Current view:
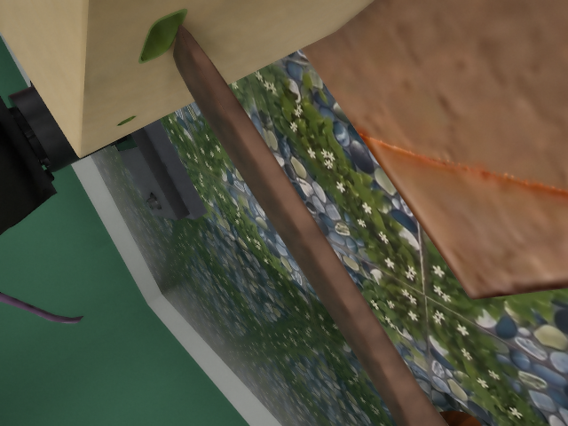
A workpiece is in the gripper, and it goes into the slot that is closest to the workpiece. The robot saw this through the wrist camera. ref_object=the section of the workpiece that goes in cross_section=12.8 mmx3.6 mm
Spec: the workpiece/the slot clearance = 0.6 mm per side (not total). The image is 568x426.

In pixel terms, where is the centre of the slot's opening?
(161, 38)

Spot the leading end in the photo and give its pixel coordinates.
(176, 41)

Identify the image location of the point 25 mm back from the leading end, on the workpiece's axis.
(275, 197)

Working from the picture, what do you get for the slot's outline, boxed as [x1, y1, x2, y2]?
[140, 12, 184, 60]

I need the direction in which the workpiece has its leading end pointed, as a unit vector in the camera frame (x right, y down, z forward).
[-0.53, -0.83, -0.16]

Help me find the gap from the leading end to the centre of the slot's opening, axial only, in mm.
1

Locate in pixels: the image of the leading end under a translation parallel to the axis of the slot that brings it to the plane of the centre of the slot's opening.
(173, 35)

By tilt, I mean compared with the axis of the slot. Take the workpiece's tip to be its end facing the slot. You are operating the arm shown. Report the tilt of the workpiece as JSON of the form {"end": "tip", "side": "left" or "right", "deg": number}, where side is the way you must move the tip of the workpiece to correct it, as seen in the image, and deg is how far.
{"end": "tip", "side": "right", "deg": 3}

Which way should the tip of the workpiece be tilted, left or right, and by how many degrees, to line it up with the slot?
Right, 3 degrees

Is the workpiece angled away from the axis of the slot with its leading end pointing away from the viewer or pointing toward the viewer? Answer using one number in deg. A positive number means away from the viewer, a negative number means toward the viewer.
0

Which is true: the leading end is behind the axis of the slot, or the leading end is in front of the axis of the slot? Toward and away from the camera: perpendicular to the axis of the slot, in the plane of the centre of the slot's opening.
Behind

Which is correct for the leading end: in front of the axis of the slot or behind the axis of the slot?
Behind

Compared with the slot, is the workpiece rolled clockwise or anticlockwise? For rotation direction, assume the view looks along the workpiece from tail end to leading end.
Anticlockwise

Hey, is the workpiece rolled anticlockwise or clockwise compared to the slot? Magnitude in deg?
8 deg anticlockwise

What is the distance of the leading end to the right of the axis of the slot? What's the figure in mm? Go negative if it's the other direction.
2

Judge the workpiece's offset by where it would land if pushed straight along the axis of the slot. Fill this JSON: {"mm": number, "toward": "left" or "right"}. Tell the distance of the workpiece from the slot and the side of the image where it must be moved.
{"mm": 2, "toward": "left"}
